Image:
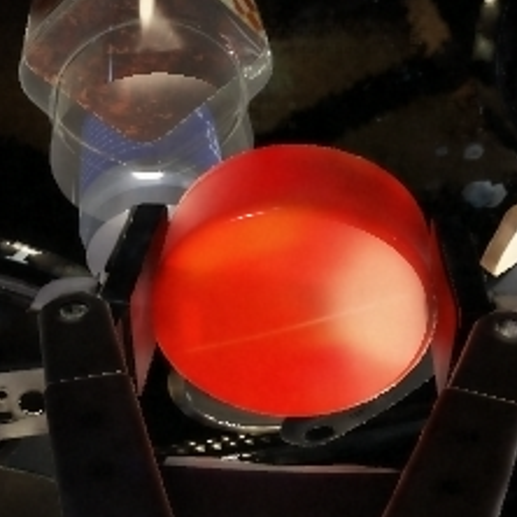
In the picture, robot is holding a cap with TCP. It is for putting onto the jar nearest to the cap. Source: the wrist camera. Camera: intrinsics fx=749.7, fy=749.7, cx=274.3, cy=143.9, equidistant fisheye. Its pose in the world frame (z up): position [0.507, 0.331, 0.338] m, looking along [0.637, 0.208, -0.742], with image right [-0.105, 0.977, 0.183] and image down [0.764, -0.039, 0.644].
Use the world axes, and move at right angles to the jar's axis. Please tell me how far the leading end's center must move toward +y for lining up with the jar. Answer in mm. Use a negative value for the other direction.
-28.4
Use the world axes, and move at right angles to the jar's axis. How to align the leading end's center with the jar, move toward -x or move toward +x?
+x
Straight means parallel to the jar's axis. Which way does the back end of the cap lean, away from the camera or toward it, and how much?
Toward the camera, 14 degrees.
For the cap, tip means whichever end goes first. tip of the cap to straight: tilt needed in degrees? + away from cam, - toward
-14°
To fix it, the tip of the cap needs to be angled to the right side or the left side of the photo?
It needs to be angled to the left side.
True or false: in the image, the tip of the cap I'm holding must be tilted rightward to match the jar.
False
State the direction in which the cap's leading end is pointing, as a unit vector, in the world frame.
[0.19, 0.26, -0.95]
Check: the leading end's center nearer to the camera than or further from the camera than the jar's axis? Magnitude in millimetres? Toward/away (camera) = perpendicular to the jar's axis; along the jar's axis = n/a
Further, 2.7 mm
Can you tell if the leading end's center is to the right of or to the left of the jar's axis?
Right
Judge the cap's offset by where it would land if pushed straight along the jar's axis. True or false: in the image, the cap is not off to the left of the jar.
True
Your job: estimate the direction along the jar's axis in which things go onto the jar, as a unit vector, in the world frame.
[0.00, 0.00, -1.00]
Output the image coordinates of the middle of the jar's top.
[152, 158]
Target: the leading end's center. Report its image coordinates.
[297, 256]
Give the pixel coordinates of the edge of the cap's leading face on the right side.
[429, 246]
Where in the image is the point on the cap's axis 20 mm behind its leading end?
[294, 318]
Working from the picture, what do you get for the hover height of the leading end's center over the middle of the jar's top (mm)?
36.6 mm
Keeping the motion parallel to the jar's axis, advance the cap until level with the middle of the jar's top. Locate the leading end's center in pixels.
[267, 145]
